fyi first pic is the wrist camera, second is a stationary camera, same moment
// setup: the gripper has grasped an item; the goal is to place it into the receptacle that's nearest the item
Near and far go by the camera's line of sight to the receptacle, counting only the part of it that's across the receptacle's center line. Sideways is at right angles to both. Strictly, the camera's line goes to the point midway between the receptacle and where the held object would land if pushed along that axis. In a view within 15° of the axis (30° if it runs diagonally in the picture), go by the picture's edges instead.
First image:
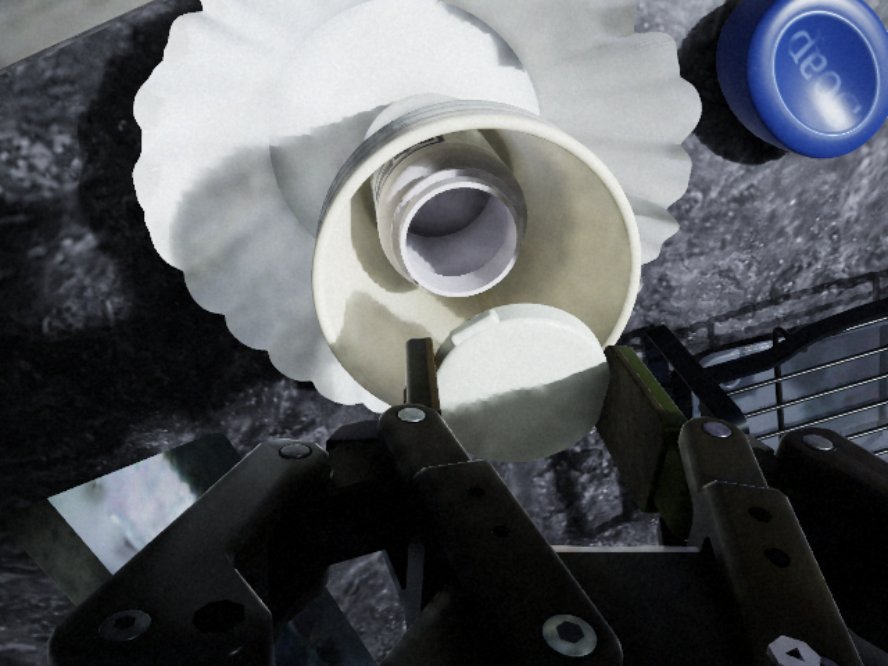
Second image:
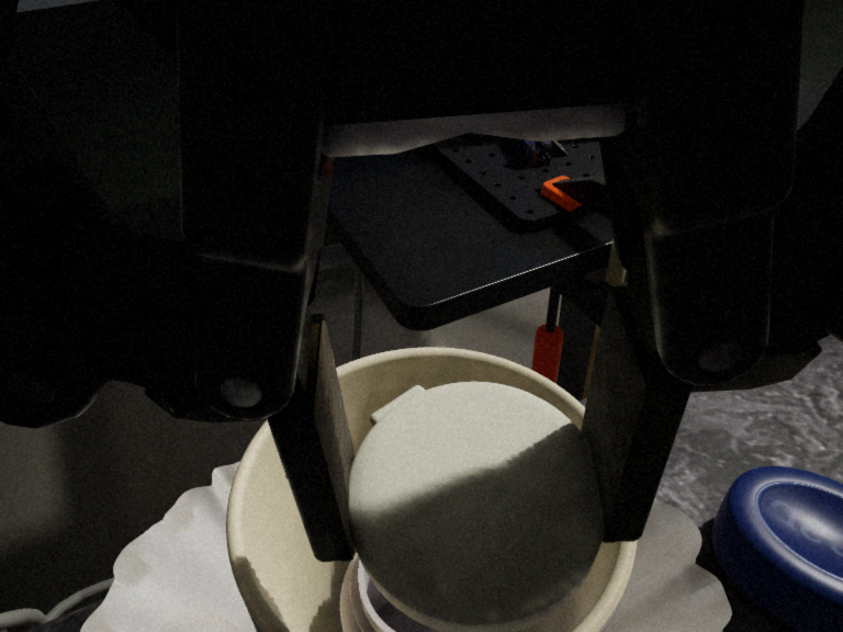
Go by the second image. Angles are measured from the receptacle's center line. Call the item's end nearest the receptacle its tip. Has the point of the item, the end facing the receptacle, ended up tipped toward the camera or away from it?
Away from it
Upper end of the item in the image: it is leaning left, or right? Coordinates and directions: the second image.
left
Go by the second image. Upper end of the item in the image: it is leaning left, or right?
left
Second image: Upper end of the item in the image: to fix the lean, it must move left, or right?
right
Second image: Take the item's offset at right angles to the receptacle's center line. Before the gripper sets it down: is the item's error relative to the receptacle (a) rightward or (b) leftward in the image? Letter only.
a
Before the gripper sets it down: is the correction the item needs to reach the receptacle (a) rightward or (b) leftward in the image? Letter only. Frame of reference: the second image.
b
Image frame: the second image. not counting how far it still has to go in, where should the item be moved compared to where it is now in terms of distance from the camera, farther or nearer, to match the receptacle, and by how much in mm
farther, 16.7 mm
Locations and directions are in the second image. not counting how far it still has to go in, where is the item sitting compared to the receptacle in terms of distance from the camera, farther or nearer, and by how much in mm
nearer, 16.7 mm
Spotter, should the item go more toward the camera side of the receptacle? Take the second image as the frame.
No
